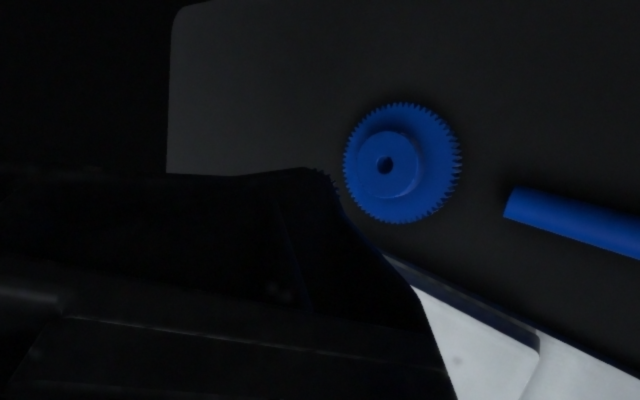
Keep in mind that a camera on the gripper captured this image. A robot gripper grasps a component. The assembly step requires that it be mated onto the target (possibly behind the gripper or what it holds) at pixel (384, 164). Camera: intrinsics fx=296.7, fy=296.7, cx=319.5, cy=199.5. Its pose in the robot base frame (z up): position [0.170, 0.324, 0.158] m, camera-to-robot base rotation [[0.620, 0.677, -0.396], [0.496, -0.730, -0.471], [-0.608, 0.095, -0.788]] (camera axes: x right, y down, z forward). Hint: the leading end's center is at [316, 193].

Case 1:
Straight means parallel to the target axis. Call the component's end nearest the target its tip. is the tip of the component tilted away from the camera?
yes
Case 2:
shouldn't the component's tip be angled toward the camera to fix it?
yes
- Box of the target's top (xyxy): [355, 130, 417, 198]
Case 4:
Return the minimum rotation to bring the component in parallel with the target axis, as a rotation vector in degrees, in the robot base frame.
[-5, -14, 0]
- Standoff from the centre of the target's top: 3.80 cm
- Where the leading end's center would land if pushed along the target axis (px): [361, 188]
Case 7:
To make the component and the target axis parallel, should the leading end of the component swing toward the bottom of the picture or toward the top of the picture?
Down
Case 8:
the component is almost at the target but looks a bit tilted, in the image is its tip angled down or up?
its tip is angled up.
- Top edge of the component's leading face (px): [311, 168]
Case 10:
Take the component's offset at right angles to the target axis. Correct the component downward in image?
No
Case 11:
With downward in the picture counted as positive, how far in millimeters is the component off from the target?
+11.1 mm
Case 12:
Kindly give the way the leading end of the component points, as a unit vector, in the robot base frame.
[-0.25, 0.08, -0.97]
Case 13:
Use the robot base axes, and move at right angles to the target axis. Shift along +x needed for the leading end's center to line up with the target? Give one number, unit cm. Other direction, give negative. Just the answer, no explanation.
0.23
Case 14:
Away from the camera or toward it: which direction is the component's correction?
Toward the camera.
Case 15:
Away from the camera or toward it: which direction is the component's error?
Away from the camera.
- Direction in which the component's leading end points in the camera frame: [0.47, -0.32, 0.82]
